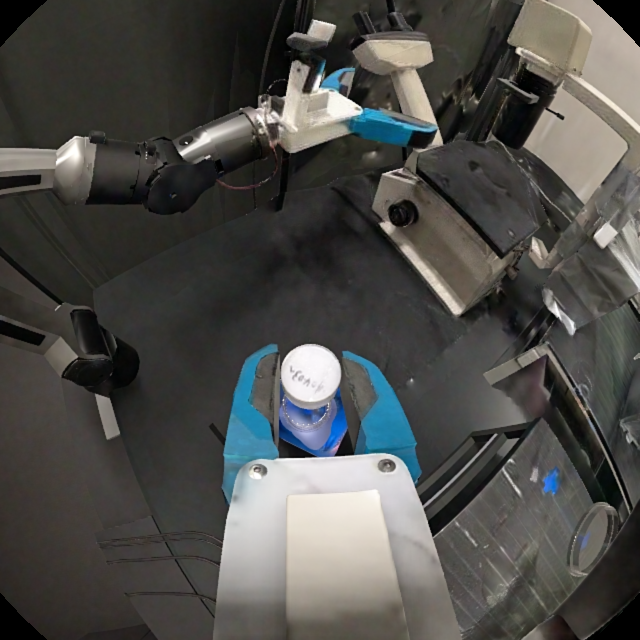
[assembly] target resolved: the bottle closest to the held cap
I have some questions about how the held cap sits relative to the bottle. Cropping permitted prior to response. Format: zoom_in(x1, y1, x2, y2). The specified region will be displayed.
zoom_in(240, 290, 390, 440)
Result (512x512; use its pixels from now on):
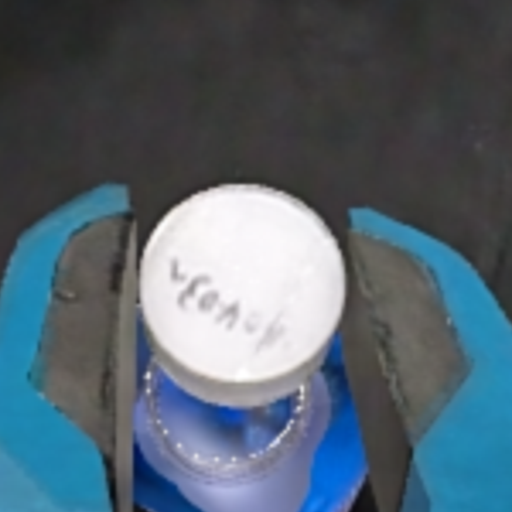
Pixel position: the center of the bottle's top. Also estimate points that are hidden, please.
(225, 386)
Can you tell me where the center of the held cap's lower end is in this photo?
(240, 310)
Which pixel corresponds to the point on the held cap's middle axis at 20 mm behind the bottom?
(241, 286)
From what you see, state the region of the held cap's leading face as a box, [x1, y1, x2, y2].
[143, 217, 338, 407]
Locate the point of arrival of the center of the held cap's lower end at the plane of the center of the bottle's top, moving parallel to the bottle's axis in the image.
(240, 315)
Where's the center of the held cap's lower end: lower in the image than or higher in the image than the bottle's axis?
Higher
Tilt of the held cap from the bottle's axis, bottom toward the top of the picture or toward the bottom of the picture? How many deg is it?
Down, 1.2°
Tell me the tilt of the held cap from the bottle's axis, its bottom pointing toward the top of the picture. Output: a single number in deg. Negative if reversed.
-1.2
